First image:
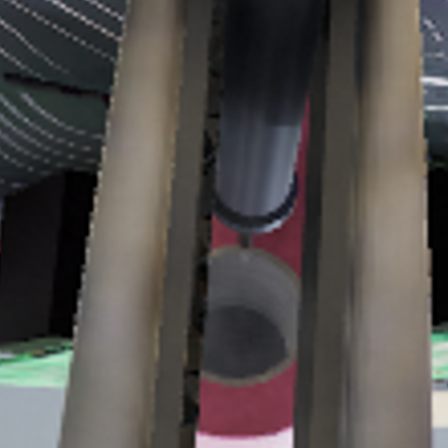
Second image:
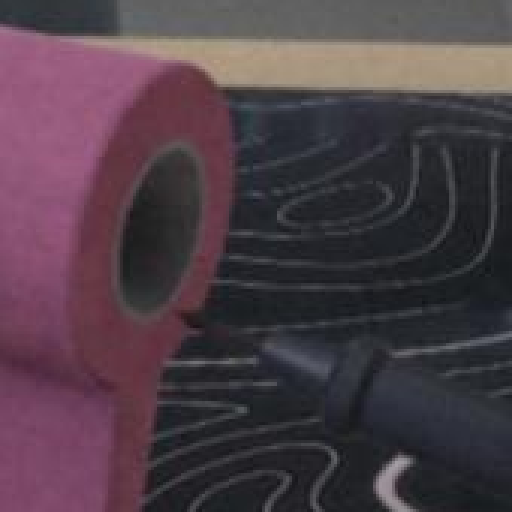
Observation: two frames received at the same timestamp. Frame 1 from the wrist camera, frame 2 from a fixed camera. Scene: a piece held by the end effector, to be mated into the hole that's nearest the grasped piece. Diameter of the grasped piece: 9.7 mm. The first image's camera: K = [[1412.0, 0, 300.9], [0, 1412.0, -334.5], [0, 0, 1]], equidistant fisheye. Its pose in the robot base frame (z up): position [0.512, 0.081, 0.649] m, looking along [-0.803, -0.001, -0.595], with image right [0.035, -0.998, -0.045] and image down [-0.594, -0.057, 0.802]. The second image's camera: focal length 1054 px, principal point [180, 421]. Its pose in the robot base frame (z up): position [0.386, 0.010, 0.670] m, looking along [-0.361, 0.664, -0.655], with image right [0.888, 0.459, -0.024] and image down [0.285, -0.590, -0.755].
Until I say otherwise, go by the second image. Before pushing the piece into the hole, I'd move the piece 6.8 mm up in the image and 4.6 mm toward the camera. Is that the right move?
Not yet. Tilt the piece's tail end 6° up in the image and 4° toward the camera, pivoting on its leading end. Then make that move, and guide it straight in.
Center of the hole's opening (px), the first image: [236, 315]
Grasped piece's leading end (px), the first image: [244, 247]
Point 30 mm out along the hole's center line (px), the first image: [241, 262]
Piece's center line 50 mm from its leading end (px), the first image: [267, 57]
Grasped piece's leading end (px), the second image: [175, 312]
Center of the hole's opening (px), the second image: [162, 233]
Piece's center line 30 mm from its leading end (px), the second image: [469, 434]
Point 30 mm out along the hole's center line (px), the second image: [482, 318]
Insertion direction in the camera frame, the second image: [-0.88, -0.30, 0.38]
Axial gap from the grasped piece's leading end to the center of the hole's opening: 1.3 mm
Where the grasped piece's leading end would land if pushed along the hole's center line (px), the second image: [163, 308]
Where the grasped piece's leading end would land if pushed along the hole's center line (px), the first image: [244, 249]
